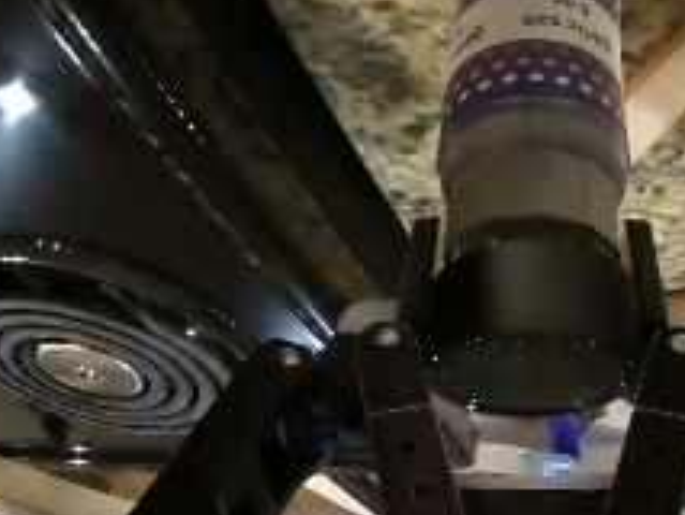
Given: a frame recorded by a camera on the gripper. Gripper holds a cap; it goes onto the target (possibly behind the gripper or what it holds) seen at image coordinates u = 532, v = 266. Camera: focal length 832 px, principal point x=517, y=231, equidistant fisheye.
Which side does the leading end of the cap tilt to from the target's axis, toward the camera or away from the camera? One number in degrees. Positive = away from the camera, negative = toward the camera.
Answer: -2

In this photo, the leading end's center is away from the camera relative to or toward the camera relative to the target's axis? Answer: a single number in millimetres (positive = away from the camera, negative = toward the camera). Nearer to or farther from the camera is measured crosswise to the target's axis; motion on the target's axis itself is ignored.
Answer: 2

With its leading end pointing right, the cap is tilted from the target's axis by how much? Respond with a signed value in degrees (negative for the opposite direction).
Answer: 0
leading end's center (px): x=534, y=293
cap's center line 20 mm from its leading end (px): x=532, y=378
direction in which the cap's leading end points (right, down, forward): [0.03, -0.83, 0.56]
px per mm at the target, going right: 4.6
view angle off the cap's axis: 60°

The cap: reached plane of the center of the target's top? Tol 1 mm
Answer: no
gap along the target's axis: 6 mm
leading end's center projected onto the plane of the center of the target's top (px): x=535, y=270
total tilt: 2°
